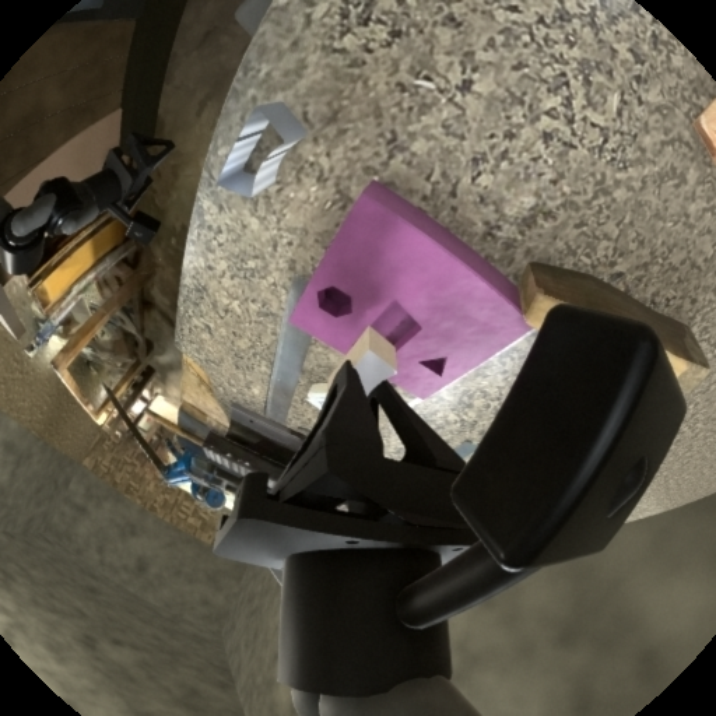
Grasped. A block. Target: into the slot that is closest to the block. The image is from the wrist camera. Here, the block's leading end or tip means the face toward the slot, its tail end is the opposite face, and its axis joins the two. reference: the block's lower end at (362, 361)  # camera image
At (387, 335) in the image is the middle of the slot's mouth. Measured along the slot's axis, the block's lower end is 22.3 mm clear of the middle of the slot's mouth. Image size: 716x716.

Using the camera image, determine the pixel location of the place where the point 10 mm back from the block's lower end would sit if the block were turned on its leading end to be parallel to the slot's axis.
(357, 374)
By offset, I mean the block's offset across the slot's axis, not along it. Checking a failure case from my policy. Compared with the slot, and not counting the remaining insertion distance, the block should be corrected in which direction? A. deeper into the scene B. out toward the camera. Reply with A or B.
B
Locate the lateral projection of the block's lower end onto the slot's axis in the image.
(379, 362)
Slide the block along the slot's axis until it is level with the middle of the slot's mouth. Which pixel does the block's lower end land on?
(372, 334)
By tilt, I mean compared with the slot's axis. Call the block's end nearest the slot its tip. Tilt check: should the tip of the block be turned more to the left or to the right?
right
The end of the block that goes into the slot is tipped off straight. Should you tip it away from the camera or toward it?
toward
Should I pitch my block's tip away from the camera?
No.
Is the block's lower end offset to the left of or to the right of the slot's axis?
left
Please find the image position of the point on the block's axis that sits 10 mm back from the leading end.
(362, 374)
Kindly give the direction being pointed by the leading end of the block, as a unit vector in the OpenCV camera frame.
[0.02, -0.71, 0.70]
